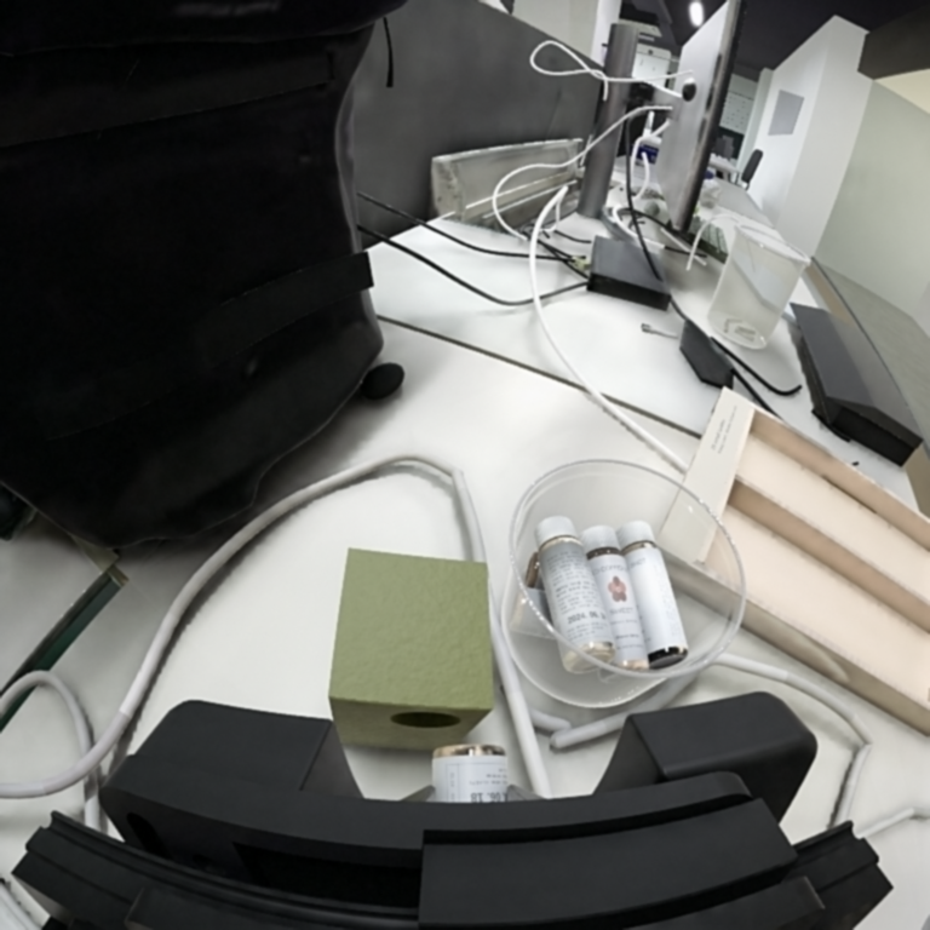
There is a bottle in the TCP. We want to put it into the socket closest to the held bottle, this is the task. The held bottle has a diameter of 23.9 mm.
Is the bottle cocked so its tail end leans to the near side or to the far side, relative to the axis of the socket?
Far side
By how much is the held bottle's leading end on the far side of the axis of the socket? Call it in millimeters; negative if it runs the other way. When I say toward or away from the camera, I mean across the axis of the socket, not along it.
-6
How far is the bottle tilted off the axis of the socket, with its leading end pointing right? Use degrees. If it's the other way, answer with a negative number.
-1
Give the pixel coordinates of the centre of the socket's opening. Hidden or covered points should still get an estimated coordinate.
x=425, y=720
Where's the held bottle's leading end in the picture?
x=469, y=748
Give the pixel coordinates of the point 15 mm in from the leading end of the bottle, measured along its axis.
x=470, y=792
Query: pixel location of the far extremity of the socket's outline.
x=426, y=727
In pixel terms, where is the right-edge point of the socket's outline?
x=461, y=720
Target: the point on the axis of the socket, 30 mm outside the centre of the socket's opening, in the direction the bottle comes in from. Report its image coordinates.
x=424, y=803
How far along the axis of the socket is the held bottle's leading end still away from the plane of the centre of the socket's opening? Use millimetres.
11 mm
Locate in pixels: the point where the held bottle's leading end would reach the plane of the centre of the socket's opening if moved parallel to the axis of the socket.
x=468, y=716
